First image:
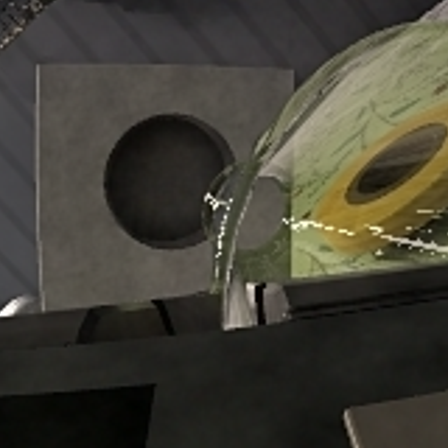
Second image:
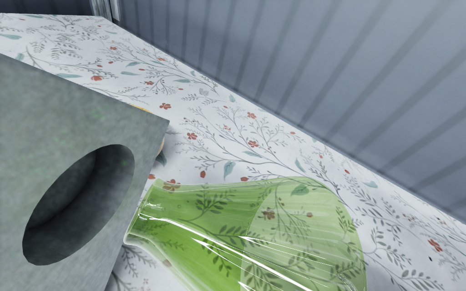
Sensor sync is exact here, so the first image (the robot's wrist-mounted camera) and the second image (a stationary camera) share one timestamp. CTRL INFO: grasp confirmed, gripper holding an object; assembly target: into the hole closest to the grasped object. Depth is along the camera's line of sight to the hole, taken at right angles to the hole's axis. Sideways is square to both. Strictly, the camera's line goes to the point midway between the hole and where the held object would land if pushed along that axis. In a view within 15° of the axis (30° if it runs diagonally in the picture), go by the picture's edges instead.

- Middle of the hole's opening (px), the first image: (172, 182)
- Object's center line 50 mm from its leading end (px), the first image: (351, 247)
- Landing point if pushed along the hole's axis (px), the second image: (125, 201)
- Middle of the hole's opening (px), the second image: (95, 198)
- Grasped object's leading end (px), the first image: (248, 210)

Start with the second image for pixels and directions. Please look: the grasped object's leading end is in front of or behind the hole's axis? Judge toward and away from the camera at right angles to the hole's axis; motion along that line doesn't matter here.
Behind

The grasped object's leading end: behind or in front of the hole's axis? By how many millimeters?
Behind, 22.7 mm
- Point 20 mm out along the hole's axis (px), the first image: (181, 186)
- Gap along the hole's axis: 7.8 mm

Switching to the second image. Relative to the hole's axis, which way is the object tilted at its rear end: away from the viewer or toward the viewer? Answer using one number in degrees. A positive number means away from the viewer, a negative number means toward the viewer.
14

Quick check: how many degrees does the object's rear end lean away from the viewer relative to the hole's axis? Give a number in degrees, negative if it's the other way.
14
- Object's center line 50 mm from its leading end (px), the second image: (234, 239)
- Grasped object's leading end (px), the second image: (140, 207)
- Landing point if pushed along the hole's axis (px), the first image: (242, 208)
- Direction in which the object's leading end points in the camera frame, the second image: [-0.88, -0.42, -0.23]

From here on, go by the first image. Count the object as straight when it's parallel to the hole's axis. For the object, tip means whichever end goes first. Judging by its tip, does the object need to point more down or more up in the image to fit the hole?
down
